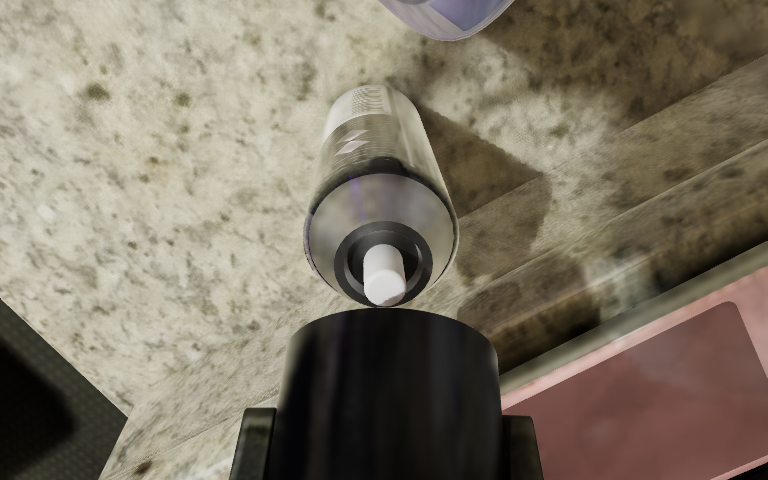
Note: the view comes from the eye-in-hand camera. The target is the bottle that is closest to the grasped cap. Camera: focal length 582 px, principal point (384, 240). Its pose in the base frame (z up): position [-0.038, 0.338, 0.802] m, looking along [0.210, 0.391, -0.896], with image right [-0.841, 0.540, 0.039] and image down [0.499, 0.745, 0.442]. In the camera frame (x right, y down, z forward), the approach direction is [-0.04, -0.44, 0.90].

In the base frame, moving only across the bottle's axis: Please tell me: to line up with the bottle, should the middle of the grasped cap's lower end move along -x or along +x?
-x
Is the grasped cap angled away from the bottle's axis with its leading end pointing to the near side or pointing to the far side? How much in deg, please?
25.5 deg to the near side
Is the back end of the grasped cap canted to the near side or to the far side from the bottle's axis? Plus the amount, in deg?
25.5 deg to the far side
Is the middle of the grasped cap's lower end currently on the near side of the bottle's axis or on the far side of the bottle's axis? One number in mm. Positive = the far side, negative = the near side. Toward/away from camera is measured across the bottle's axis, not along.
5.4
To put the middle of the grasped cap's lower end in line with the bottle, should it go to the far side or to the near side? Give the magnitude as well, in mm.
5.4 mm to the near side
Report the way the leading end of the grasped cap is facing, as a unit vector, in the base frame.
[-0.30, -0.33, -0.90]
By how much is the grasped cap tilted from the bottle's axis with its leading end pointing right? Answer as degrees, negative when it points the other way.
5.9
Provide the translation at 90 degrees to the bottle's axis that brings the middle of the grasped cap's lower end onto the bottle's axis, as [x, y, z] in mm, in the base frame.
[-2.6, -4.7, 0.0]
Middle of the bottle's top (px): (385, 290)
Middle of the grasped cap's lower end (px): (390, 361)
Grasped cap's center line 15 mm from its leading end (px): (388, 421)
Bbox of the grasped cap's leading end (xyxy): [286, 306, 496, 402]
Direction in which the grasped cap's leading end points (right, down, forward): [0.04, -0.79, 0.62]
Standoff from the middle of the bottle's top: 24.9 mm
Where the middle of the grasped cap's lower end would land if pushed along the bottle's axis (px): (386, 306)
